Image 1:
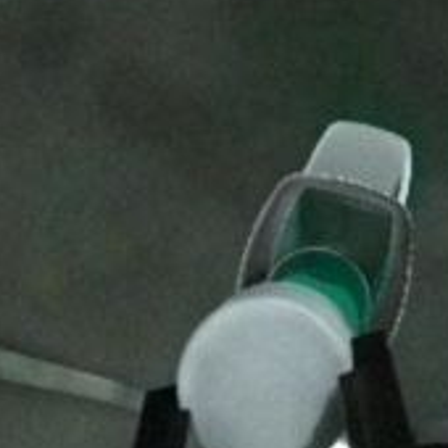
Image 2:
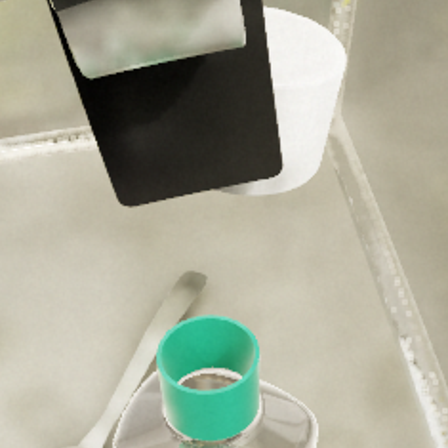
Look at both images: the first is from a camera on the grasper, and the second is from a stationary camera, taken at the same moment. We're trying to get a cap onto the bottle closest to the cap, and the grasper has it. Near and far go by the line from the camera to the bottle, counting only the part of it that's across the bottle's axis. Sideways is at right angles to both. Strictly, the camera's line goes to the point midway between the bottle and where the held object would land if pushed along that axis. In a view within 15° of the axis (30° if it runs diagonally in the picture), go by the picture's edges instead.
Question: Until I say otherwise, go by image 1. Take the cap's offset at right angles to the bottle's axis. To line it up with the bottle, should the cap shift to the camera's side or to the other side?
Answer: the other side
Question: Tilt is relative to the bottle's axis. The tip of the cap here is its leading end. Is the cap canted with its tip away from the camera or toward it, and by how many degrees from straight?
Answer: Tip away from the camera, 7°
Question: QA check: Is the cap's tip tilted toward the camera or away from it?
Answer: The tip is tilted 7° away from the camera.
